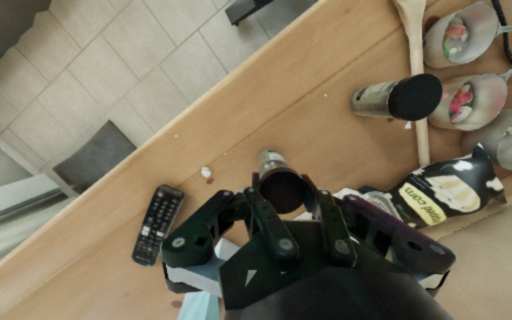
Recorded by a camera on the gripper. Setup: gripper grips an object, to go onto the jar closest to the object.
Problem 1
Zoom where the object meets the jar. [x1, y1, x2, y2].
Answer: [240, 130, 340, 230]
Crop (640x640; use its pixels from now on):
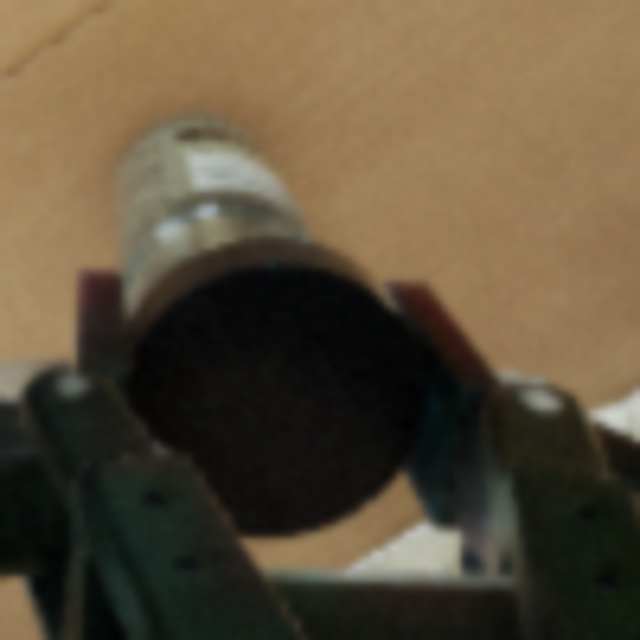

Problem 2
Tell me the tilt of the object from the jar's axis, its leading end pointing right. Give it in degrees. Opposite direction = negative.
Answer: 0

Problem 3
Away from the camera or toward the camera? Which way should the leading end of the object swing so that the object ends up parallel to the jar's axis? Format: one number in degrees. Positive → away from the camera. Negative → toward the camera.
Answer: 0

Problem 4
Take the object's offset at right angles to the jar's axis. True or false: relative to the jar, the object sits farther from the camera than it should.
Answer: False

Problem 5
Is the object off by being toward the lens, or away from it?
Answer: Toward the lens, 5.9 mm.
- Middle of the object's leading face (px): (262, 373)
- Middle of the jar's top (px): (233, 334)
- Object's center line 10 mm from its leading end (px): (273, 407)
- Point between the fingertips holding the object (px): (243, 325)
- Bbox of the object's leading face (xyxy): [115, 235, 408, 499]
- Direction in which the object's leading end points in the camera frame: [-0.01, -0.31, 0.95]
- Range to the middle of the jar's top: 18.8 cm
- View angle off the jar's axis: 26°
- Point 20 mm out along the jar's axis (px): (249, 389)
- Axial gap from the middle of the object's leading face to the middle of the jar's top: 26.8 mm
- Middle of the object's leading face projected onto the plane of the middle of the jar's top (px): (238, 300)
